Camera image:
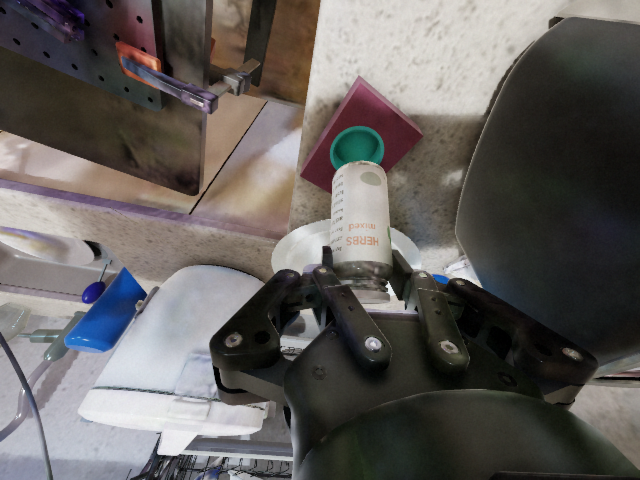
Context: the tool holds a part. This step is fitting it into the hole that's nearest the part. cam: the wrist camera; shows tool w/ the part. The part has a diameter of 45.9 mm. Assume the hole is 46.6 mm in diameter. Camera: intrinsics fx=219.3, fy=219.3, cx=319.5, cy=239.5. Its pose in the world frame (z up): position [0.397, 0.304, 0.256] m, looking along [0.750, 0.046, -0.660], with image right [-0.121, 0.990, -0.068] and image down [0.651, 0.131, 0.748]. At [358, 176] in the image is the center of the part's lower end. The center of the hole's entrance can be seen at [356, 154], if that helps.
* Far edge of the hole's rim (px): [358, 174]
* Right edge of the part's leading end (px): [384, 174]
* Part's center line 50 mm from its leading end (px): [359, 229]
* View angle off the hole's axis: 27°
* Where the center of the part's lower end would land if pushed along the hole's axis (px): [356, 154]
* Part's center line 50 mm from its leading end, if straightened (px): [362, 215]
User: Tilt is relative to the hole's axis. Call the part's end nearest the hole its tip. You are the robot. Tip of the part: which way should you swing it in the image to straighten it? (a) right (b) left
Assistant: b
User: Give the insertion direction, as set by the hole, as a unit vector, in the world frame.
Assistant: [0.00, 0.00, -1.00]
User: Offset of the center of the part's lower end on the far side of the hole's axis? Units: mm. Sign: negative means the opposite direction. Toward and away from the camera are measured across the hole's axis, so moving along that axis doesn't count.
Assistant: +1
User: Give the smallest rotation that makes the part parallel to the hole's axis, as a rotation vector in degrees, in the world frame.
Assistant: [3, -20, 0]
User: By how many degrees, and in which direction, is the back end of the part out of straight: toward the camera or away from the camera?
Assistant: 20°, away from the camera
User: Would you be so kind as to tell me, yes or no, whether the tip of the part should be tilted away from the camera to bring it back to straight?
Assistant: Yes
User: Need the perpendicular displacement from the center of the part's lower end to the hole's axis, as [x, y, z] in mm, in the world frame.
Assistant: [-0.5, -0.5, 0.0]
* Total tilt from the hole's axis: 20°
